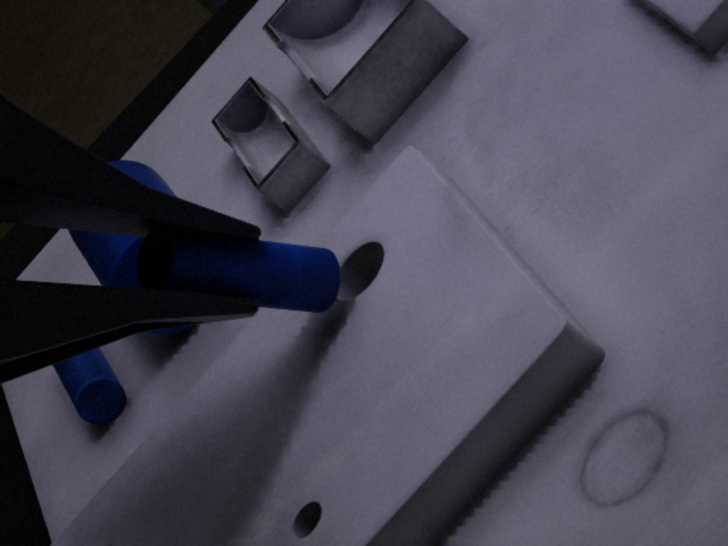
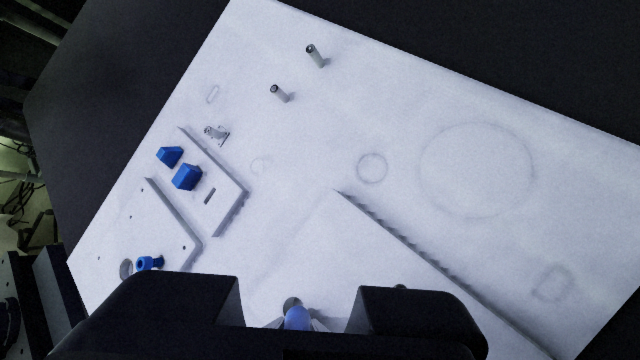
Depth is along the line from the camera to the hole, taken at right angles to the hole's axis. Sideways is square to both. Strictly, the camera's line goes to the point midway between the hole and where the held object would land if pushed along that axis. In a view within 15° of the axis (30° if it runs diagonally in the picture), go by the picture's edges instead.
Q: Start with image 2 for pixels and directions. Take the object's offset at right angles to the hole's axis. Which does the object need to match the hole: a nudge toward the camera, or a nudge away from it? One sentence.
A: It needs a nudge away from the camera.
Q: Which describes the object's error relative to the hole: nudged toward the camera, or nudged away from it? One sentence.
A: It's nudged toward the camera.
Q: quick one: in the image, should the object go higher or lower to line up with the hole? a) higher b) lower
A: a
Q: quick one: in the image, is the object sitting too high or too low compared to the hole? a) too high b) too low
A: b
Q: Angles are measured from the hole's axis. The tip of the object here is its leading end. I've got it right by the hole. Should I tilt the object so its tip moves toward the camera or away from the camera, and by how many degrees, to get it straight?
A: Tip toward the camera, 23°
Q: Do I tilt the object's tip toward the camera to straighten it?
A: Yes.
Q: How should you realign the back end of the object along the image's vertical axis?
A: Tilt it up
